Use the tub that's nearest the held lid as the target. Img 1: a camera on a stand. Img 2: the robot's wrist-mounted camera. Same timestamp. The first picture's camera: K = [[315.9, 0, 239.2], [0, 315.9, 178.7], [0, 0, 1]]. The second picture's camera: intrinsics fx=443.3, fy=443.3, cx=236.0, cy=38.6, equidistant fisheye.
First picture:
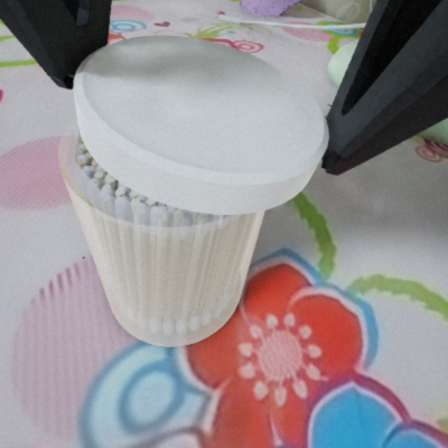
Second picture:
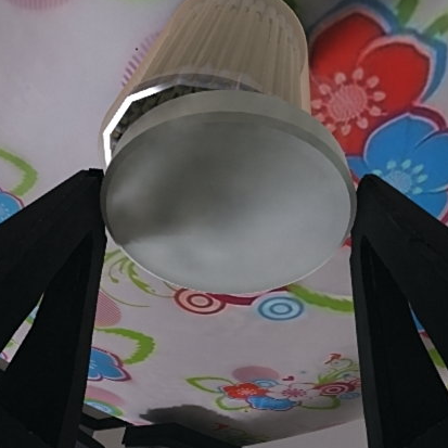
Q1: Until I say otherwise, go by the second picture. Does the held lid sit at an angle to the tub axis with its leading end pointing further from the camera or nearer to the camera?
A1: further
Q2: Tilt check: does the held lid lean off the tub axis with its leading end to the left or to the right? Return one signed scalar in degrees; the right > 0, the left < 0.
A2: -6
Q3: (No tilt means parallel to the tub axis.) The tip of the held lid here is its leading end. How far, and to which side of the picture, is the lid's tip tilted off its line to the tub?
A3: 6° to the left
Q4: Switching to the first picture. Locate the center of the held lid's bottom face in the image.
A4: (206, 123)
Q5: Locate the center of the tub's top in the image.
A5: (176, 138)
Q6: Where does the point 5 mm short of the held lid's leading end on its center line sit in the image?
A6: (210, 105)
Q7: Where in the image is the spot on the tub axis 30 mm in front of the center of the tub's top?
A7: (176, 12)
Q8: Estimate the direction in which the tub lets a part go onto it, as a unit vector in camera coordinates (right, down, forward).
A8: [-0.14, 0.72, 0.68]
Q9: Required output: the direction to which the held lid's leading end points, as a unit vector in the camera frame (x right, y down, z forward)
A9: [-0.25, 0.69, 0.68]
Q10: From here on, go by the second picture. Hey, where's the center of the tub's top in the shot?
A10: (201, 172)
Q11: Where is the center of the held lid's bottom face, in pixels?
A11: (229, 195)
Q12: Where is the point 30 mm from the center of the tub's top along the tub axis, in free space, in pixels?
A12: (174, 269)
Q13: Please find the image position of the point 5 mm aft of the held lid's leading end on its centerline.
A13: (229, 210)
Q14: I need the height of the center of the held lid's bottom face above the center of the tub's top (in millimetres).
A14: 6.9
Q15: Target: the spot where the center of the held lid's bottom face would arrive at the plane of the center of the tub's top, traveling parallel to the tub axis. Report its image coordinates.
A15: (233, 176)
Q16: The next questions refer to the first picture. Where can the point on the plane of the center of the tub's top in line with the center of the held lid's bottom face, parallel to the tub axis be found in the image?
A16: (204, 146)
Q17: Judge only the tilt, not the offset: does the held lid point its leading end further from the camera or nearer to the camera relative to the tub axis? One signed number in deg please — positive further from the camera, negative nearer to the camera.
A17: 1
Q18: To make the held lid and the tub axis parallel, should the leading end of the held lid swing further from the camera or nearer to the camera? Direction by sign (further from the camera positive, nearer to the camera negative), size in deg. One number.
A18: -1
